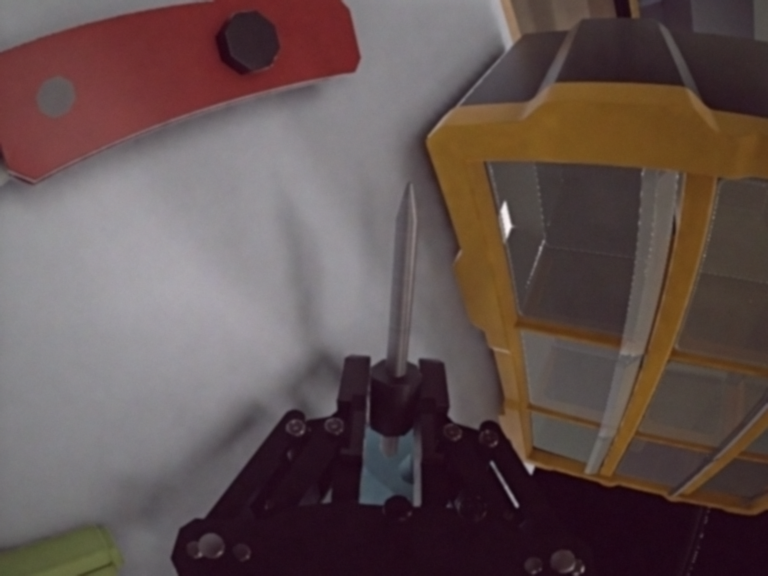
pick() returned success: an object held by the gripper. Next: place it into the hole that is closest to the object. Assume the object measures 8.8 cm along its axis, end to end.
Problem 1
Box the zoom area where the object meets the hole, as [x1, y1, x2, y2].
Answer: [270, 306, 540, 576]
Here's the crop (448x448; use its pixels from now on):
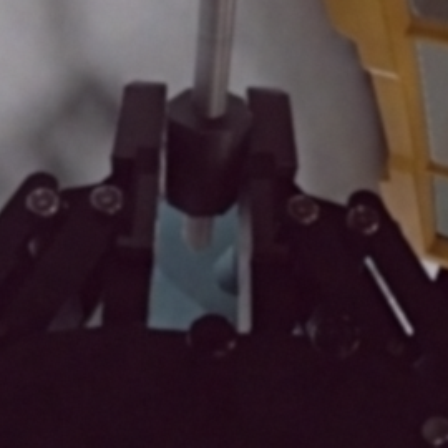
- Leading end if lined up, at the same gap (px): [255, 236]
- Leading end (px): [196, 246]
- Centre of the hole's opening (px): [256, 269]
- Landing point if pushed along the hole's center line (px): [200, 279]

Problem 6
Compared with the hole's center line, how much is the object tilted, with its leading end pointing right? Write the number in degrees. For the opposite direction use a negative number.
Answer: -8
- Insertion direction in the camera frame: [0.08, 0.93, 0.35]

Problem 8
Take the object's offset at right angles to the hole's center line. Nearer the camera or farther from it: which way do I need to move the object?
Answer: Farther from it.
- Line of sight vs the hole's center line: 42°
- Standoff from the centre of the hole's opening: 10.4 mm
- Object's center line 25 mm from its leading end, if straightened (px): [186, 151]

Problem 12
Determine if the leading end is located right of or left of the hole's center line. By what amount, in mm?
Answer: 12.0 mm left

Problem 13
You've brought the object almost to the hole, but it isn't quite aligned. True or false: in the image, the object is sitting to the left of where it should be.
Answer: True
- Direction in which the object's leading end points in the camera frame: [-0.05, 0.93, 0.37]

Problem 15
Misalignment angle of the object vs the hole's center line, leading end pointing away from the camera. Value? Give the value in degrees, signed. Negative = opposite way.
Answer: 1
